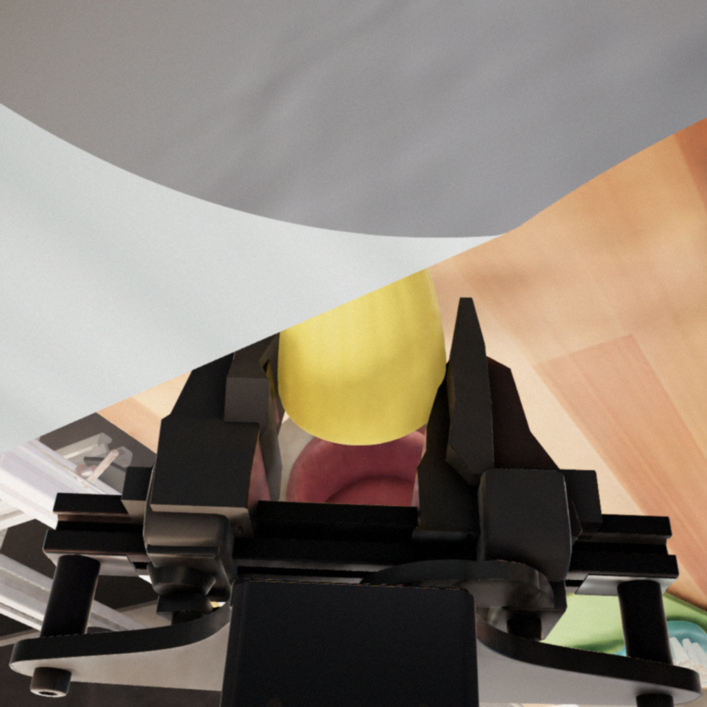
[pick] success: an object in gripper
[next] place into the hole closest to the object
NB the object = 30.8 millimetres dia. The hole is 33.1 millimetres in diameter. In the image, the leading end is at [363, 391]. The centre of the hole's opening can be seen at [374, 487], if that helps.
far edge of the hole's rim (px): [367, 421]
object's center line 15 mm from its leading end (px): [359, 328]
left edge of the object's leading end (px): [282, 397]
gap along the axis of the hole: 28.6 mm
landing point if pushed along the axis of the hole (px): [371, 471]
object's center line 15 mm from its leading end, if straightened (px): [357, 339]
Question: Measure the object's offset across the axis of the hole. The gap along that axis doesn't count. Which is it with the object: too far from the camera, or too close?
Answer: Too far from the camera, 3.8 mm.
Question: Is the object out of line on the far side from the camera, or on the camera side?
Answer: On the far side from the camera, 3.8 mm.
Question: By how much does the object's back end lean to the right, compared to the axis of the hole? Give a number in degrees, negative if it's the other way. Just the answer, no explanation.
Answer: +1
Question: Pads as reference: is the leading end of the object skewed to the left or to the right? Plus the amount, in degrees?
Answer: right, 4°
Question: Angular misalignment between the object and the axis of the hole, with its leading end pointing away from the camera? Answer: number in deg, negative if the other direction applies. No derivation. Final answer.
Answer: -10
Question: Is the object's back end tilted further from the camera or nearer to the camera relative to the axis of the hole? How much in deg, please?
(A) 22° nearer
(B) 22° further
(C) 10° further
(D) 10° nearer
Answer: C
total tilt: 10°
